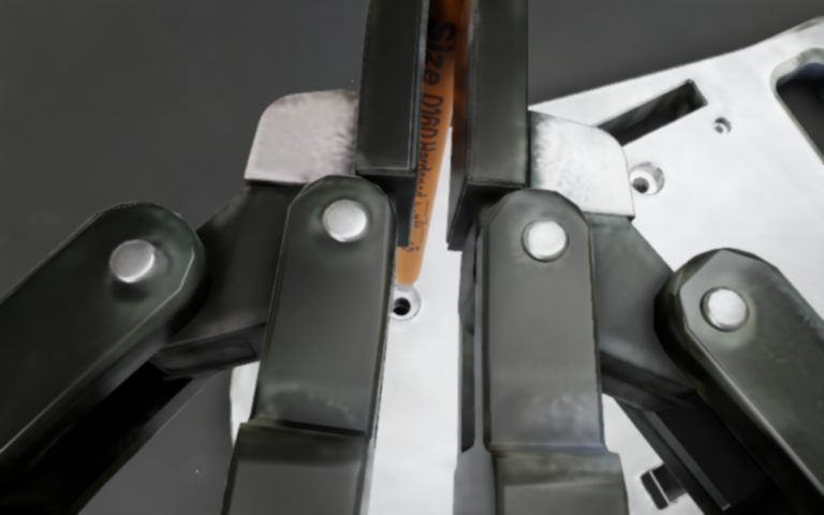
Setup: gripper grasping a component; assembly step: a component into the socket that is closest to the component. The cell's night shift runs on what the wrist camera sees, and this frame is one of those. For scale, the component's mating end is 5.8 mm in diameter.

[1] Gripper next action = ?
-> Swing the component's top 5° down in the image, pivoting on its lower end. Move the component 4.5 mm up in the image. Then guide it straight in.
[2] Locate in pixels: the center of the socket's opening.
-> (401, 302)
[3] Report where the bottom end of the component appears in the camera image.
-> (404, 285)
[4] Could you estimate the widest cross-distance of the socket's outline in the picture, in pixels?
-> 35 px
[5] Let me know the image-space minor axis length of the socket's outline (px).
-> 34 px
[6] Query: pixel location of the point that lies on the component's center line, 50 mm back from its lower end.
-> (415, 208)
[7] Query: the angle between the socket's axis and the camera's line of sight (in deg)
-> 14°
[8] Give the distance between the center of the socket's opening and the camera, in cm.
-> 24.9 cm
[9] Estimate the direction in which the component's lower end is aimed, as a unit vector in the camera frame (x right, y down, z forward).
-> [-0.06, 0.38, 0.92]
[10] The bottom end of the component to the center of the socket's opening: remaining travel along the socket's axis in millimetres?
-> Can't tell exactly from nearly end-on: roughly 24 to 50 mm. A look from the side would settle it.
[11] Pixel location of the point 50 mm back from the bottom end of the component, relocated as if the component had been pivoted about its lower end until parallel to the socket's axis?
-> (410, 227)
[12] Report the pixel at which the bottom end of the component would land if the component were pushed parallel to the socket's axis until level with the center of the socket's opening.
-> (401, 315)
